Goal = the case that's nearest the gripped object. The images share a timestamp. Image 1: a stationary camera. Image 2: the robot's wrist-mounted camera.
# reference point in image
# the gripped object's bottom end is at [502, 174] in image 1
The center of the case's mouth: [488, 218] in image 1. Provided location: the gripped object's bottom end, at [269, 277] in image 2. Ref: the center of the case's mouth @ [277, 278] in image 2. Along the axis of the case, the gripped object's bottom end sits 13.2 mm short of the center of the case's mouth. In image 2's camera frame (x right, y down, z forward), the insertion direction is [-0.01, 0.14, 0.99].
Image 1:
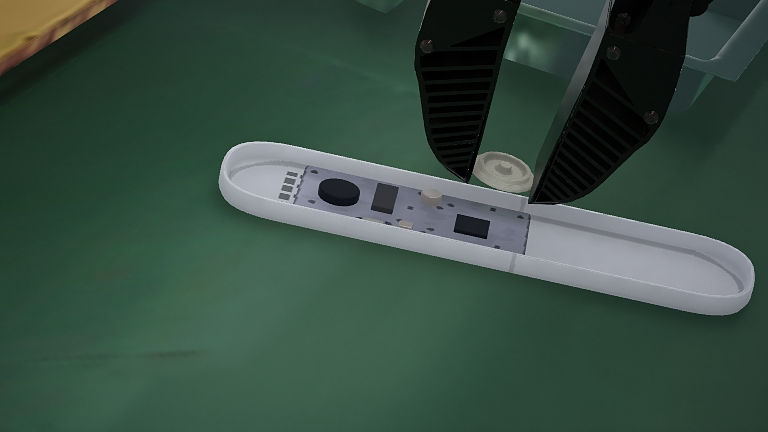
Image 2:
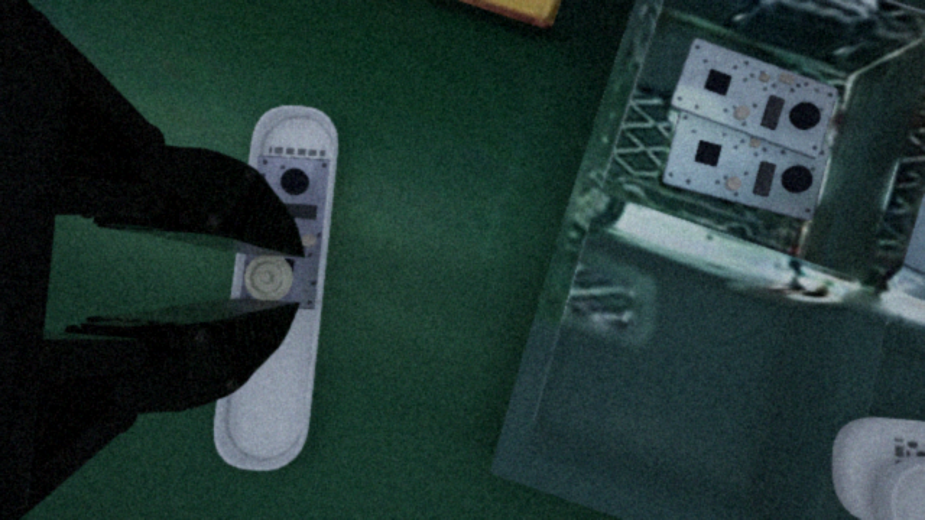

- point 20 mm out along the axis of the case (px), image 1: [502, 155]
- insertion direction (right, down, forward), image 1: [-0.18, 0.87, 0.46]
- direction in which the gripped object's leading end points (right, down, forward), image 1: [-0.27, 0.83, 0.48]
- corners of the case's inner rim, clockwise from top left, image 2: [259, 107], [336, 112], [298, 467], [212, 462]
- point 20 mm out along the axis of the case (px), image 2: [256, 272]
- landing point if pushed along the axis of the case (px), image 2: [282, 281]
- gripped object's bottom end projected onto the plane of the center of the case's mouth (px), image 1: [492, 216]
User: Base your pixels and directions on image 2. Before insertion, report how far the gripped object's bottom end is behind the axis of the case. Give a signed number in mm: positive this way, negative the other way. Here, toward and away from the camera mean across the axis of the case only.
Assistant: -2.3
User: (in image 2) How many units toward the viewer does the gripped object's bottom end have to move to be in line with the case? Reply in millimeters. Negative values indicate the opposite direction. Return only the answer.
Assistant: -2.3
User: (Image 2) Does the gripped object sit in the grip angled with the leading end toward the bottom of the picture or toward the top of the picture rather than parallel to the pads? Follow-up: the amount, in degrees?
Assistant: Can't tell exactly from this view: somewhere between 5 degrees up and 34 degrees down. A closer look or another angle would help.
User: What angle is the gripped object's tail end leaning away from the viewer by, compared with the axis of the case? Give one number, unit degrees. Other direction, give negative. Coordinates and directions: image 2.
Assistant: 0
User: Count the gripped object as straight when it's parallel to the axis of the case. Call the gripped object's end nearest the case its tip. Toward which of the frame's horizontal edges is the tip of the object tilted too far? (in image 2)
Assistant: Toward the top edge
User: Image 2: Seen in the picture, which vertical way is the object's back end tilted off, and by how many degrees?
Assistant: Down, 6°
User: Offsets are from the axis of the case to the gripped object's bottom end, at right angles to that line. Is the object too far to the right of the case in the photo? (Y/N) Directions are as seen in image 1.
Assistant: Y
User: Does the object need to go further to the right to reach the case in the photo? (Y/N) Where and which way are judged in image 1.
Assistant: N
